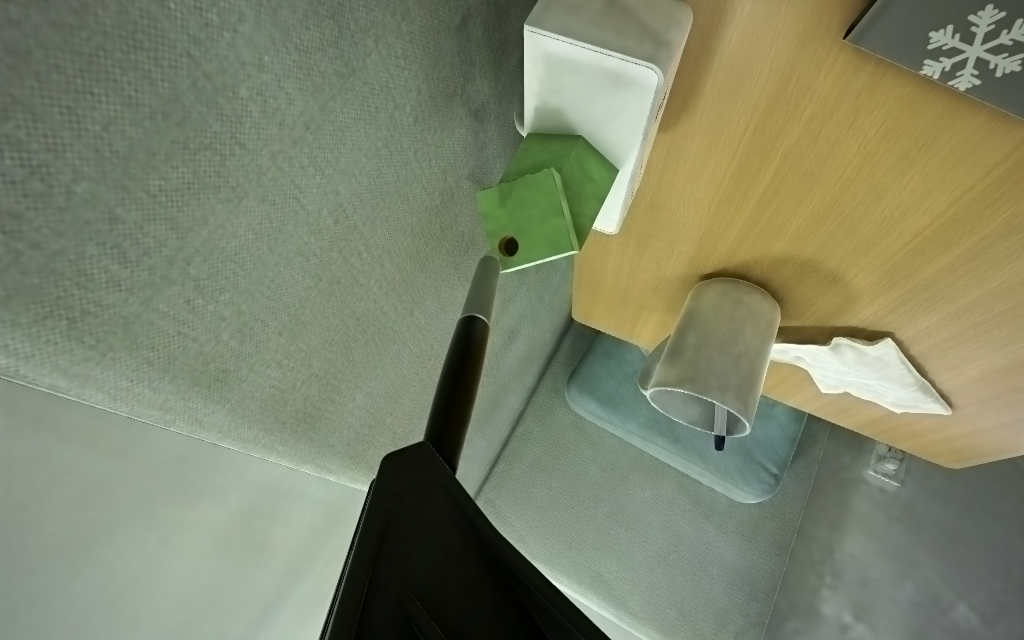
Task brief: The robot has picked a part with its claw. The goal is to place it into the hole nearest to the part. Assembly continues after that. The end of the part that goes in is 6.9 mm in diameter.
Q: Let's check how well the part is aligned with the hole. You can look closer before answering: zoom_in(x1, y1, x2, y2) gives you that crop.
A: zoom_in(450, 190, 550, 290)
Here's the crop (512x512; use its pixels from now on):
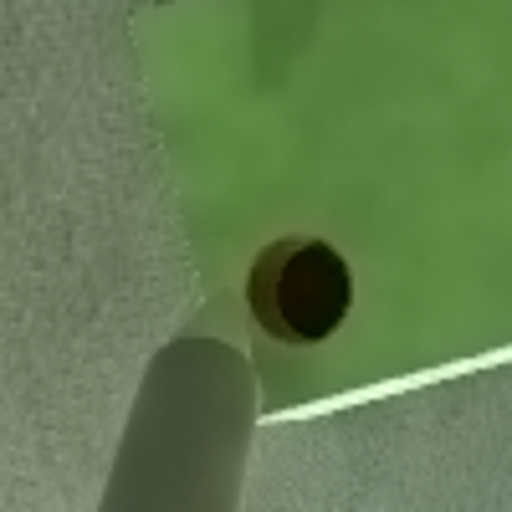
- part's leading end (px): (225, 297)
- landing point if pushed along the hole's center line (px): (272, 301)
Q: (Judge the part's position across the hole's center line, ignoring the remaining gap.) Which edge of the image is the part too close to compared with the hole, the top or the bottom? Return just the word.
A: bottom
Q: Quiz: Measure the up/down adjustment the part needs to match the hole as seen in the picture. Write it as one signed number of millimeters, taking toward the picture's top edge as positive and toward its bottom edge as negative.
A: +1.1 mm
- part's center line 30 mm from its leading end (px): (185, 452)
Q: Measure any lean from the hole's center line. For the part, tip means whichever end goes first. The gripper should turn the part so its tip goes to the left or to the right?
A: So the tip goes to the right.
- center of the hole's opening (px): (298, 289)
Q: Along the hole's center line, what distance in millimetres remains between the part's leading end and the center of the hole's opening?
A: Unclear from nearly end-on: about 0 to 25 mm. A look from the side would settle it.
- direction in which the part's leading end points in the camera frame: [0.08, -0.53, 0.84]
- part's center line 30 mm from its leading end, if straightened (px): (124, 290)
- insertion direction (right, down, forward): [0.23, -0.11, 0.97]
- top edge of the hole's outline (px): (298, 236)
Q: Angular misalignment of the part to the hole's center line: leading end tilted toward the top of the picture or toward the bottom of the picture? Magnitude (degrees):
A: up, 26°
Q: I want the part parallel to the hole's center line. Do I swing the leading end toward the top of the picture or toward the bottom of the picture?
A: down
